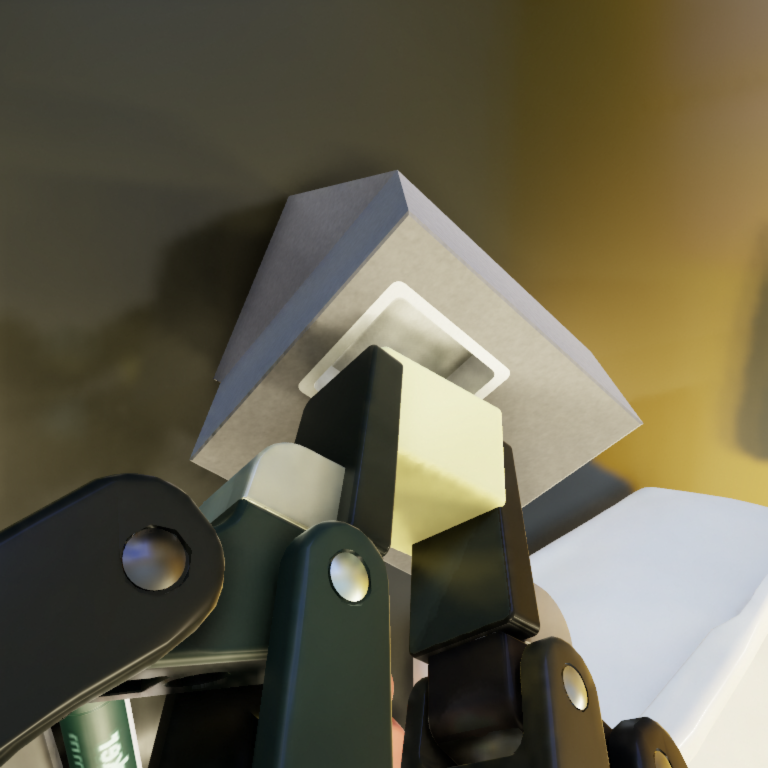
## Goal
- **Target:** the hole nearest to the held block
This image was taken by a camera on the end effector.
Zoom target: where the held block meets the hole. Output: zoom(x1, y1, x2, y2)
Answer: zoom(210, 180, 580, 550)
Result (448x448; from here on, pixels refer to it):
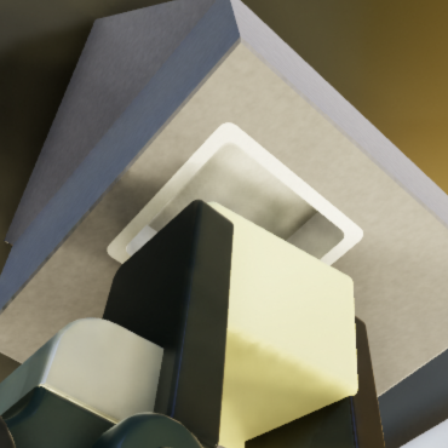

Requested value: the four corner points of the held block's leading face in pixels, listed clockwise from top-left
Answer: (210, 194), (356, 276), (260, 352), (130, 289)

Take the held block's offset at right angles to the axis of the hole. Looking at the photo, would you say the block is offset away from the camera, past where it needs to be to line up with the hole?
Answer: Yes

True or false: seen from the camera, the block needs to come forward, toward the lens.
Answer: True

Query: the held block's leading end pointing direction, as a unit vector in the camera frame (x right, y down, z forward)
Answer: [0.13, -0.70, 0.70]

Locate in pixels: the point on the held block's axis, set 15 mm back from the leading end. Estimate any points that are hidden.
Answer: (228, 356)

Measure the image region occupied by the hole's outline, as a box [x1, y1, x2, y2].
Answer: [122, 138, 348, 327]

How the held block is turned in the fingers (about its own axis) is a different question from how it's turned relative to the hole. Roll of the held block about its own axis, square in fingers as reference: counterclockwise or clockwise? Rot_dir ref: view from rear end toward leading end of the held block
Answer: Counterclockwise

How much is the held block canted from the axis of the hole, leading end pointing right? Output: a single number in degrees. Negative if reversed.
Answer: +10.8

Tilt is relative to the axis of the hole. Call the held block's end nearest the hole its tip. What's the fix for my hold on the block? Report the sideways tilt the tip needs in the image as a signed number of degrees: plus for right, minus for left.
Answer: -10.8°

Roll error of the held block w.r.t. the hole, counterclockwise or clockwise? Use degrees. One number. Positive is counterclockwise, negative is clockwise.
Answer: +9.3

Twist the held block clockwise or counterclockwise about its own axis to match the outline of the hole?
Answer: Clockwise

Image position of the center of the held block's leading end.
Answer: (238, 283)

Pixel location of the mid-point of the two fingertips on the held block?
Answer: (241, 294)

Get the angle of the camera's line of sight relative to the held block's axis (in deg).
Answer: 48.2

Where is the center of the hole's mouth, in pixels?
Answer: (235, 242)

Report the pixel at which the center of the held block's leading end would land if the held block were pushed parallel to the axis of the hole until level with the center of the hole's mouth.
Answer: (234, 256)

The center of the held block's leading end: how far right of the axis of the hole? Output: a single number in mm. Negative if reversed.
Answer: 0

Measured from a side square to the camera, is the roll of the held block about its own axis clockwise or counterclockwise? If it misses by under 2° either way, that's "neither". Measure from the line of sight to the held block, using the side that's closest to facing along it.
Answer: Clockwise

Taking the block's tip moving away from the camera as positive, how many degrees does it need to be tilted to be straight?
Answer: 9.2°

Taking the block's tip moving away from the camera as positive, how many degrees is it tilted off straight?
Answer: -9.2°

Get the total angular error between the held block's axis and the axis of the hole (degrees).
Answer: 14.1
